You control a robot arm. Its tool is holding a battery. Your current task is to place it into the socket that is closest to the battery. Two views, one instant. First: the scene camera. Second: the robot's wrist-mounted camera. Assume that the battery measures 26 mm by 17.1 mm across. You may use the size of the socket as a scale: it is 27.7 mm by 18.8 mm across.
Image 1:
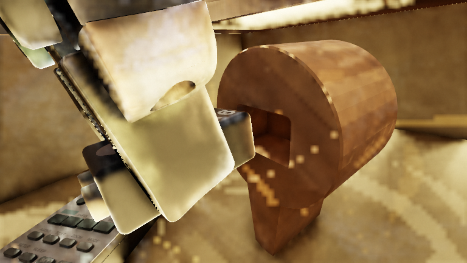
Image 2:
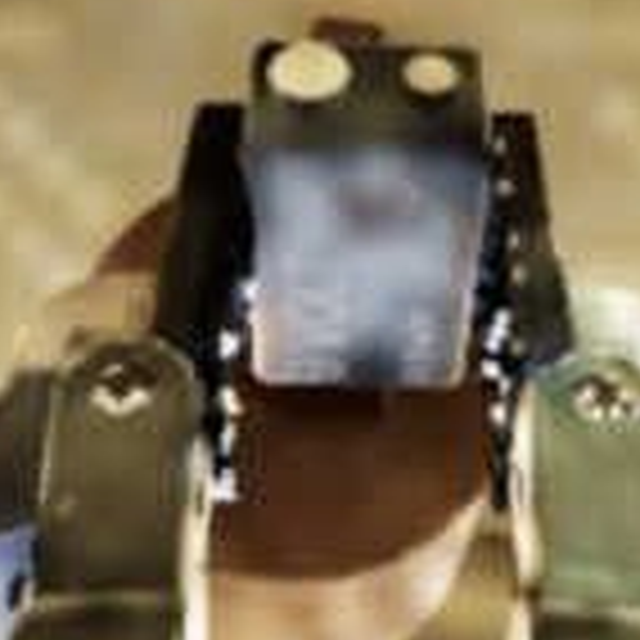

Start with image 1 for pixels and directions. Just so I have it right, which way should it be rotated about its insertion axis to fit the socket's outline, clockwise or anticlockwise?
Clockwise
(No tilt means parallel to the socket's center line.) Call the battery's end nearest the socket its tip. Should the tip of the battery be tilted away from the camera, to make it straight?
No
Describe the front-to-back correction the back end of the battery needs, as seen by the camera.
Leaning away from the camera
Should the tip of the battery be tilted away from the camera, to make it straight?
No
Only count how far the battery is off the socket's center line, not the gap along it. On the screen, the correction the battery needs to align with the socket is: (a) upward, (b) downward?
(b) downward
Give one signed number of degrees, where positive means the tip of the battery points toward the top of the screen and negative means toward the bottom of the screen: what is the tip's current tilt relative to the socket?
4.1
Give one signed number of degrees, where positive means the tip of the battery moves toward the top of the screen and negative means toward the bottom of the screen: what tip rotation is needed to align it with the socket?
-4.1
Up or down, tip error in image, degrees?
Up 4.1°
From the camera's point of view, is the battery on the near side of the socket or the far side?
The far side.
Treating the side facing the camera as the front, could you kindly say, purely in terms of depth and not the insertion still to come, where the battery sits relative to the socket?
Behind it
